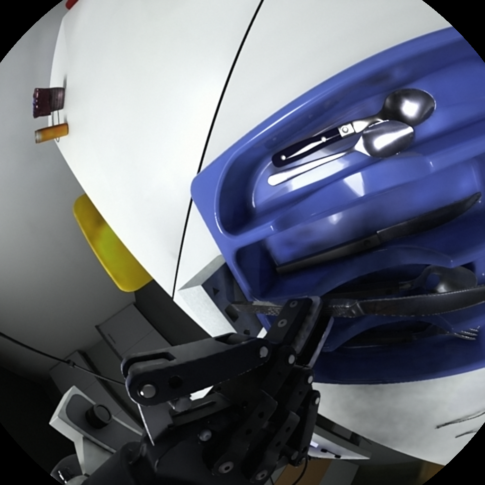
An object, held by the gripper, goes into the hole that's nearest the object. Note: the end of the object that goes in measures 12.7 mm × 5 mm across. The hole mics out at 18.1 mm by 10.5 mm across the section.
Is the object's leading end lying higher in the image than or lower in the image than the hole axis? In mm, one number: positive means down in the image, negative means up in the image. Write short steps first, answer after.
Leading end at [235, 306], hole at [231, 313]
Gap along the axis ≈ 6.9 mm
Pushed straight in, it lands at [230, 306]
Its miss has a component of 6.9 px up in the image
Scale that way ≈ 0.99 px/mm
Offset = 6.9 / 0.99 = 7.0 mm
Answer: -7.0
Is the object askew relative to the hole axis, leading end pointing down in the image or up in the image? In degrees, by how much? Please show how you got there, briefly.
Leading end at [235, 306]
50 mm back along its center line: [269, 308]
If it were straight, that would be at [275, 301]
The difference has a component of 6.6 px down in the image
At about 1.24 px/mm, that's 6.6 / 1.24 = 5.3 mm
Its tail end leans asin(5.3 / 50) = 6° that way, so its leading end points up in the image
Answer: Up, 6 degrees
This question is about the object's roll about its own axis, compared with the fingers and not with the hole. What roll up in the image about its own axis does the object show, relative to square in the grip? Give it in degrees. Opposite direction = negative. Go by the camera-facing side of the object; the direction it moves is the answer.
-5
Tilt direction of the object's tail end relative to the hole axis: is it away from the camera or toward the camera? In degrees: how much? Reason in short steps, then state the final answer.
If it were straight, the object would be seen about 41° from end-on
It's seen about 33° from end-on
Its tail end leans 41 - 33 = 8° toward the camera, so its leading end points away from the camera
Answer: Toward, 8 degrees
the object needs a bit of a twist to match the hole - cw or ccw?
cw
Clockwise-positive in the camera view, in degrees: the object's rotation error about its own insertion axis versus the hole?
-10°
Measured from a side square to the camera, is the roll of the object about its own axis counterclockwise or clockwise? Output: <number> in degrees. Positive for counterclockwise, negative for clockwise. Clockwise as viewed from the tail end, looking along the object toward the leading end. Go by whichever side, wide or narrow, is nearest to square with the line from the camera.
-34
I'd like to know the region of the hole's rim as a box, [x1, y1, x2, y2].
[224, 304, 238, 322]
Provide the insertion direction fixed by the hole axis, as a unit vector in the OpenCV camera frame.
[-0.68, 0.29, 0.67]
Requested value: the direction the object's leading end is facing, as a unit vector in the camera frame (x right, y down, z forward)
[-0.57, 0.21, 0.79]
